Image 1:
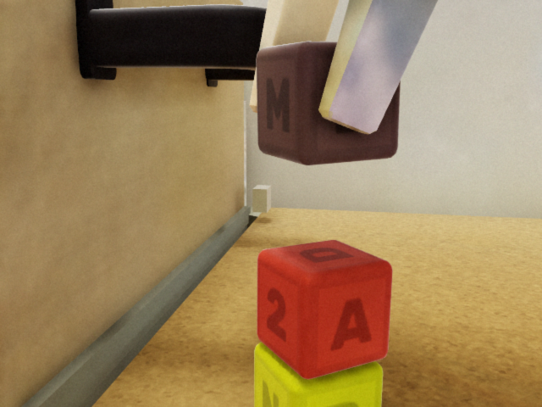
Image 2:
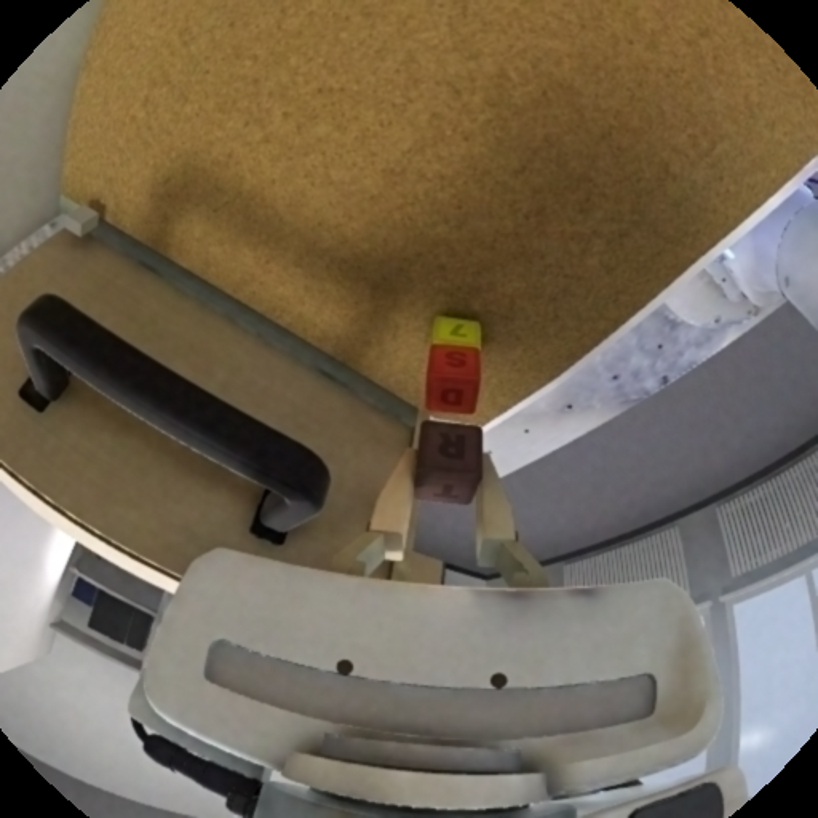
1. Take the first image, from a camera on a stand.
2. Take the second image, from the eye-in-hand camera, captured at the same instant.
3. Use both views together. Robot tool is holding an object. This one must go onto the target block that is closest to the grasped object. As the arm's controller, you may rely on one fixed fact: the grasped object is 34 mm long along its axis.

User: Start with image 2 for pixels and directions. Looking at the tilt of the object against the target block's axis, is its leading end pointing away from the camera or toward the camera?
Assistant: toward
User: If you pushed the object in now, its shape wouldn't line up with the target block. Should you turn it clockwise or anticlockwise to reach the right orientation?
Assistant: Turn it anticlockwise.
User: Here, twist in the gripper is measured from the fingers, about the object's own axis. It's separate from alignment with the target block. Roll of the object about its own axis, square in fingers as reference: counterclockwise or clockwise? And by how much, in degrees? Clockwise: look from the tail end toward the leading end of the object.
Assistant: 5° clockwise
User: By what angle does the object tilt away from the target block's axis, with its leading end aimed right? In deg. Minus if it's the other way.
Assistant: -1
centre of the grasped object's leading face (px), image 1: x=325, y=156
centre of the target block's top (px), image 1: x=323, y=254
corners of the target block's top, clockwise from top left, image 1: x=257, y=248, x=335, y=237, x=393, y=260, x=307, y=275
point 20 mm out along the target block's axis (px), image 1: x=324, y=194
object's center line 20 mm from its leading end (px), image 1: x=325, y=92
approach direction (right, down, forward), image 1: [-0.01, 0.98, 0.20]
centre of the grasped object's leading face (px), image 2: x=448, y=438
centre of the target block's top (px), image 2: x=451, y=397
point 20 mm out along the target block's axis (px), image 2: x=450, y=421
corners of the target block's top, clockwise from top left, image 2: x=427, y=376, x=480, y=381, x=473, y=416, x=426, y=411
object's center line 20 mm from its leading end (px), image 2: x=446, y=468
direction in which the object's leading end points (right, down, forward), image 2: [0.11, -0.76, 0.64]
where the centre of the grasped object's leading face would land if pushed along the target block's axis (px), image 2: x=451, y=397
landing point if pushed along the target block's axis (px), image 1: x=322, y=254
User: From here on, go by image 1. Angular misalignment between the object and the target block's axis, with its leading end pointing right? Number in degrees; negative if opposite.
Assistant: 1
